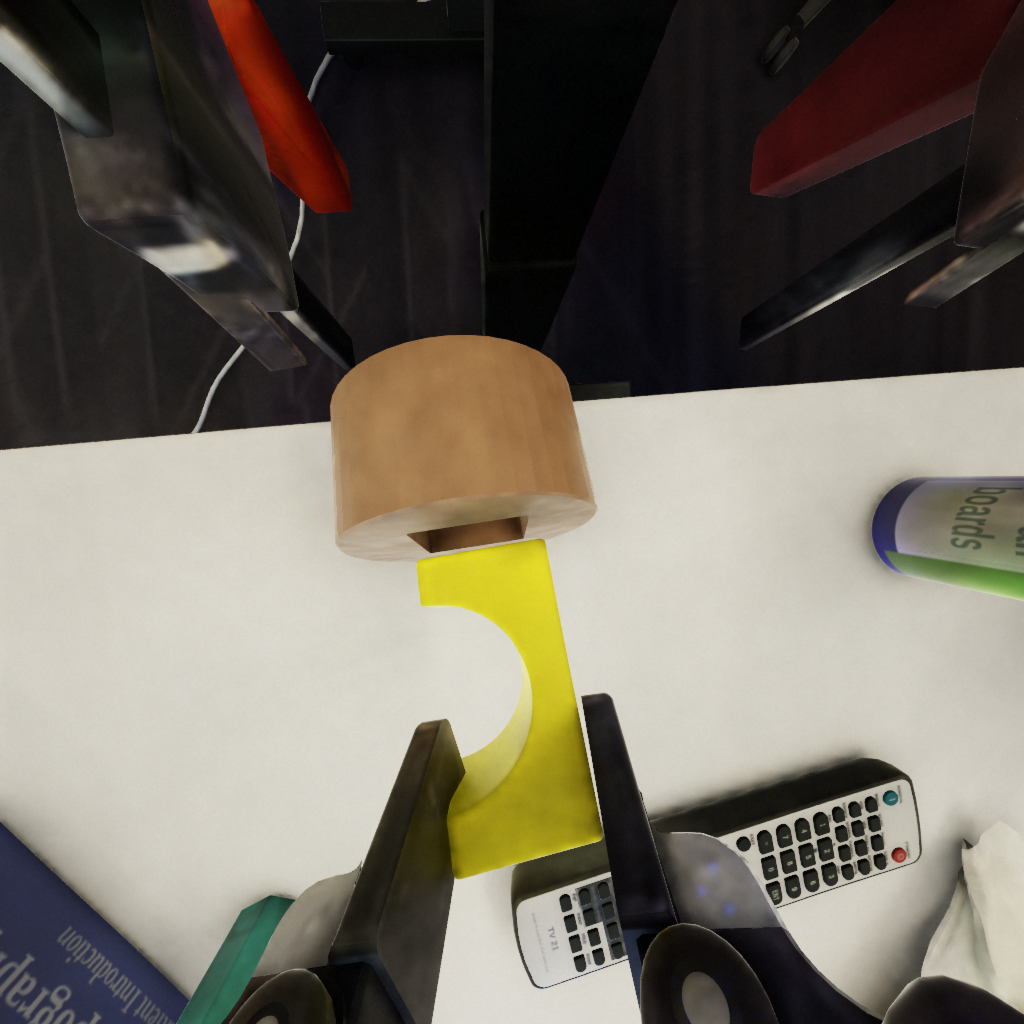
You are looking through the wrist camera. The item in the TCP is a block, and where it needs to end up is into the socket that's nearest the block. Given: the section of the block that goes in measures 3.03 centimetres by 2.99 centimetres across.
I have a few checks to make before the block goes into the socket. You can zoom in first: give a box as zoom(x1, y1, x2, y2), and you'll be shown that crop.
zoom(100, 300, 690, 890)
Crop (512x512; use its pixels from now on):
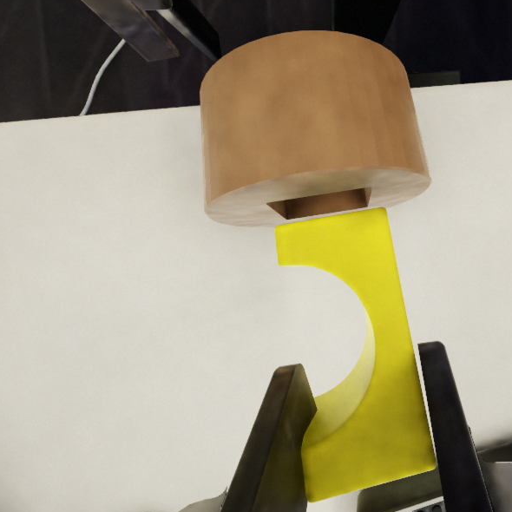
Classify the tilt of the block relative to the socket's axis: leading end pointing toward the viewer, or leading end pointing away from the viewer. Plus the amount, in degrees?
0.6° toward
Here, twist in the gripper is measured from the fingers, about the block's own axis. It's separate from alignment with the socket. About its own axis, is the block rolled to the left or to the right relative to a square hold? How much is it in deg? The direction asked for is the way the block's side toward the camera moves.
12.7° right
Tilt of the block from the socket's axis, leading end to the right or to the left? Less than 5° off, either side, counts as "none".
none
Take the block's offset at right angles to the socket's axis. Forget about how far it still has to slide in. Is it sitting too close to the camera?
Yes
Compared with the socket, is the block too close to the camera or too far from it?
Too close
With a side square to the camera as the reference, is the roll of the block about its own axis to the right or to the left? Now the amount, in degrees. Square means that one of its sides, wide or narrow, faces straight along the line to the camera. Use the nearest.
0.7° right
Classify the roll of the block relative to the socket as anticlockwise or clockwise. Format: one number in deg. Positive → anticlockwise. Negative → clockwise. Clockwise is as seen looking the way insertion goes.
-2.6
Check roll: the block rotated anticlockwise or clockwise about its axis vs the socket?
Clockwise
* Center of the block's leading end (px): x=331, y=222
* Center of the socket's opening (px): x=324, y=205
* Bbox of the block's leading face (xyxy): [273, 205, 386, 236]
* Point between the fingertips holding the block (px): x=364, y=377
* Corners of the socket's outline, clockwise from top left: x=264, y=203, x=373, y=186, x=367, y=207, x=286, y=220
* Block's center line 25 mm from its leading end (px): x=345, y=308
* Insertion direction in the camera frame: [-0.16, -0.95, 0.26]
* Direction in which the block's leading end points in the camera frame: [-0.18, -0.95, 0.24]
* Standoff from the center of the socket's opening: 8.4 mm
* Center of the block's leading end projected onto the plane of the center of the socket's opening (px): x=327, y=196
